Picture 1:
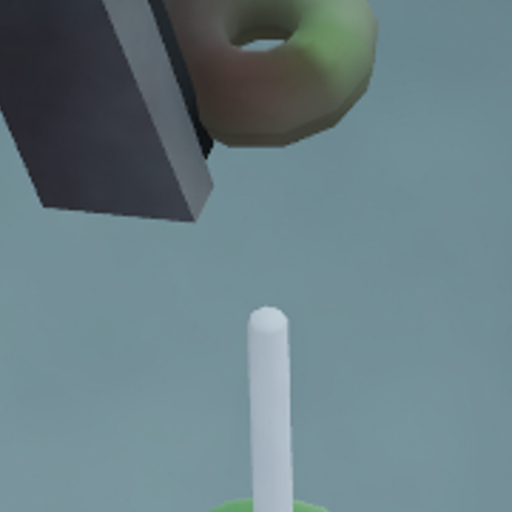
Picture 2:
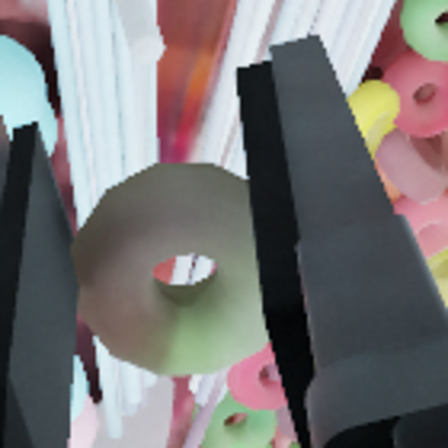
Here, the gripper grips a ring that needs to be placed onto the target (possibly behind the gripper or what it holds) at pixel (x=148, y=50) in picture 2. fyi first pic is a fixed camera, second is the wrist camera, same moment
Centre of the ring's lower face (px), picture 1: (267, 78)
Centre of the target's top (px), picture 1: (267, 317)
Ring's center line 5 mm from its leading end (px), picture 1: (261, 34)
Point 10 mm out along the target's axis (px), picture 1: (266, 228)
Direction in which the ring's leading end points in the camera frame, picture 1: [0.10, 0.63, 0.77]
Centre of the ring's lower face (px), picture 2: (181, 243)
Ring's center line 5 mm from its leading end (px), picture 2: (185, 278)
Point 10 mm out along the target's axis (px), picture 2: (166, 106)
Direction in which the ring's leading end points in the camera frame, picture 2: [-0.10, -0.55, 0.83]
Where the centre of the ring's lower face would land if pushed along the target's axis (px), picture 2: (128, 69)
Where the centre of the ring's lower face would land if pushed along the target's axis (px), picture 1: (271, 339)

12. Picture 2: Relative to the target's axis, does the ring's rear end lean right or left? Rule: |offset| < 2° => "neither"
Left

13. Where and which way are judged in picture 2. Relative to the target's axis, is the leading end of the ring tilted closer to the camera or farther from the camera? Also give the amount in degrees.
3° farther

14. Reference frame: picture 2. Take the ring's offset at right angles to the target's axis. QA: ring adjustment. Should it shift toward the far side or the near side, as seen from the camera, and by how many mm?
Near side, 1.2 mm

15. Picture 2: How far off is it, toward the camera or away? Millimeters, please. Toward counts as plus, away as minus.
-1.2 mm

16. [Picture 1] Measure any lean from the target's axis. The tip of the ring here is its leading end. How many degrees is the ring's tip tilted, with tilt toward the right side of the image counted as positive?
5°

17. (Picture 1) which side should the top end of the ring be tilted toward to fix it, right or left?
right
